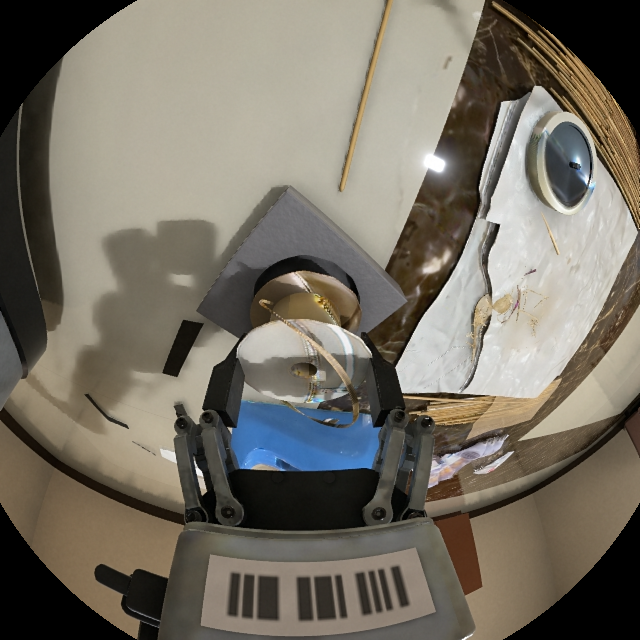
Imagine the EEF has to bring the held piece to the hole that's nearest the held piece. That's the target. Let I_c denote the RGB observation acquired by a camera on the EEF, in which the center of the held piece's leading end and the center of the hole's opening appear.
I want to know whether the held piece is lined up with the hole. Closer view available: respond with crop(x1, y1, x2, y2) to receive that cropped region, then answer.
crop(170, 200, 440, 470)
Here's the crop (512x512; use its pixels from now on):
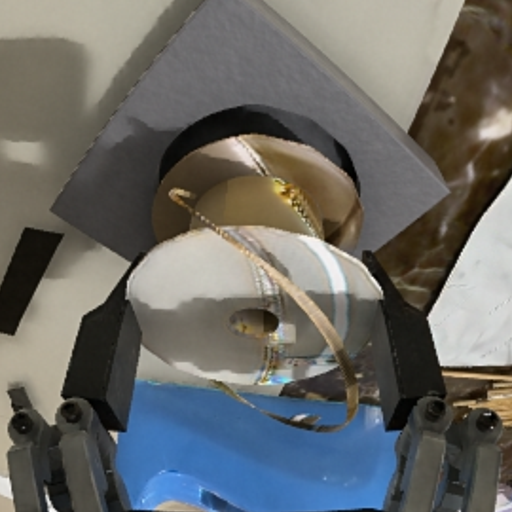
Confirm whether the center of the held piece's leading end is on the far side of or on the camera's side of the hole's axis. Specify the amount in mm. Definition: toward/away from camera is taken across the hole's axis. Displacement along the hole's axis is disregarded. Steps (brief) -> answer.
Leading end at [257, 225], hole at [256, 201]
Gap along the axis ≈ 14.7 mm
Pushed straight in, it lands at [258, 202]
Its miss has a component of 0.9 px away from the camera
Scale that way ≈ 2.15 px/mm
Offset = 0.9 / 2.15 = 0.4 mm
Answer: 0.4 mm to the far side
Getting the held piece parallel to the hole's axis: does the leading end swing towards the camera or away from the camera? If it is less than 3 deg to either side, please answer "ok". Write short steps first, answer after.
Leading end at [257, 225]
50 mm back along its center line: [255, 342]
If it were straight, that would be at [254, 333]
The difference has a component of 9.6 px away from the camera
At about 2.21 px/mm, that's 9.6 / 2.21 = 4.3 mm
Its rear end leans asin(4.3 / 50) = 5° that way, so its leading end points towards the camera
Answer: Away
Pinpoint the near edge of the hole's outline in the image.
[261, 104]
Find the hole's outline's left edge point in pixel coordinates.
[153, 197]
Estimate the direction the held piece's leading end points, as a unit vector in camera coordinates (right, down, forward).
[-0.02, -0.68, 0.74]
